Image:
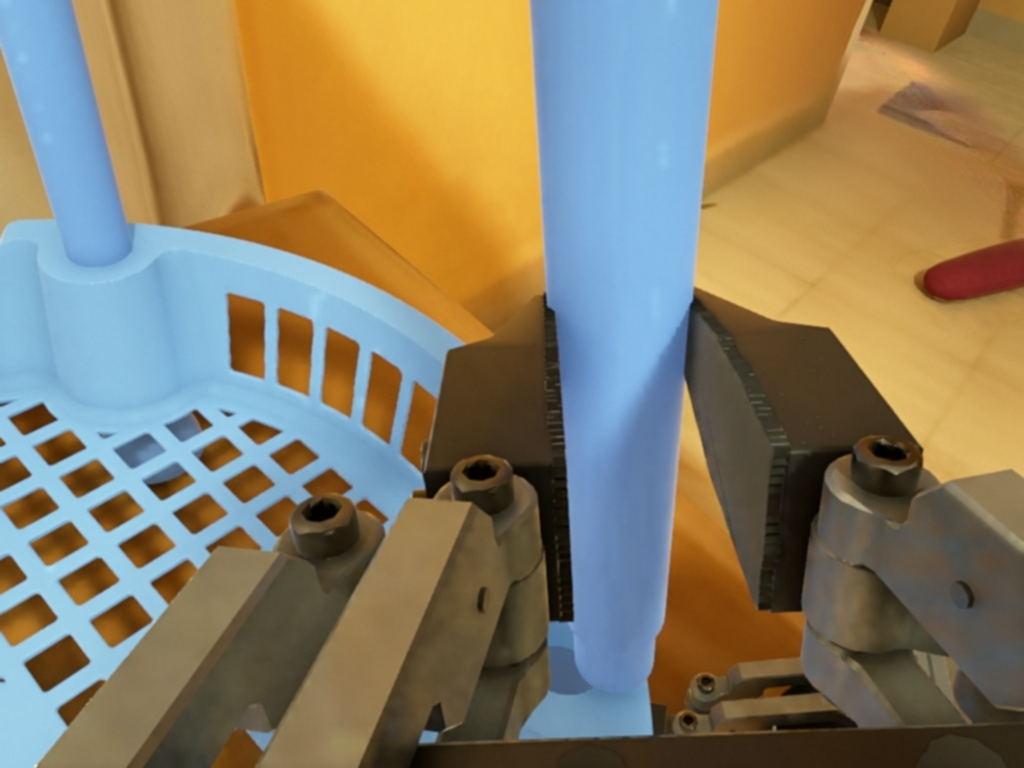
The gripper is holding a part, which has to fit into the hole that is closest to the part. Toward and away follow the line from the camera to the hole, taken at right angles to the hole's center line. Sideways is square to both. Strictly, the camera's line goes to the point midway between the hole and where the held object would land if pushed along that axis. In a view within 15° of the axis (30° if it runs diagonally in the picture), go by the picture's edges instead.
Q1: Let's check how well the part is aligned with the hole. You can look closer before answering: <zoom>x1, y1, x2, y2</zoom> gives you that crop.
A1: <zoom>440, 390, 810, 760</zoom>
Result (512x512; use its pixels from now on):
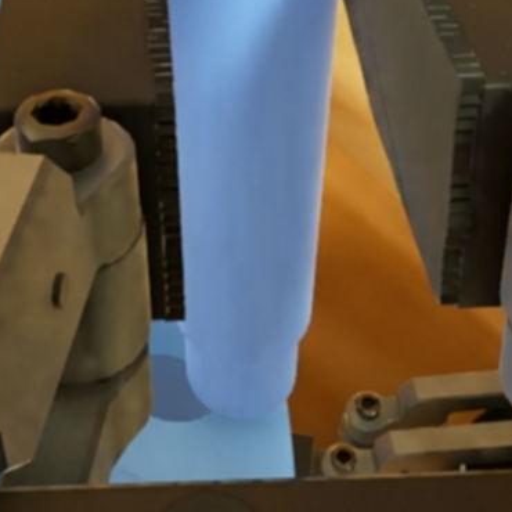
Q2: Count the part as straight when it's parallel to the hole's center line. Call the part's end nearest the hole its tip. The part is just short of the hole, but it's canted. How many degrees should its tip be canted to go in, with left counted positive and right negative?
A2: +11°
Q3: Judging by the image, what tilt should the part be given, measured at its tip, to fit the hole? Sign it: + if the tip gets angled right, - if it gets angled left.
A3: -11°
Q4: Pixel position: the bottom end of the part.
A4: (240, 370)
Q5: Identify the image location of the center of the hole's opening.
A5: (173, 368)
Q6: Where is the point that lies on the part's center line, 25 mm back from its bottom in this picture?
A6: (241, 284)
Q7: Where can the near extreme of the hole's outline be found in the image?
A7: (155, 417)
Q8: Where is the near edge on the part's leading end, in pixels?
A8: (225, 419)
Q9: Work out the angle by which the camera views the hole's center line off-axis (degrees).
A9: 30
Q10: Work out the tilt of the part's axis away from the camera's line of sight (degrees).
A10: 30
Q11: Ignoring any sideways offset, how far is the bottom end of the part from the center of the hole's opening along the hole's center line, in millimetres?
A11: 2.9 mm
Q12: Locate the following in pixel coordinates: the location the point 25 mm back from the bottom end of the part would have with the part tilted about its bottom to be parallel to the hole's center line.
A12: (273, 288)
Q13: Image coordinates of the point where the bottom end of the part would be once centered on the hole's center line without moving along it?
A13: (176, 359)
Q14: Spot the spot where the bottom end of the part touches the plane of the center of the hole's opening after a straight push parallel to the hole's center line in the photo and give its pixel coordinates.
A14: (237, 379)
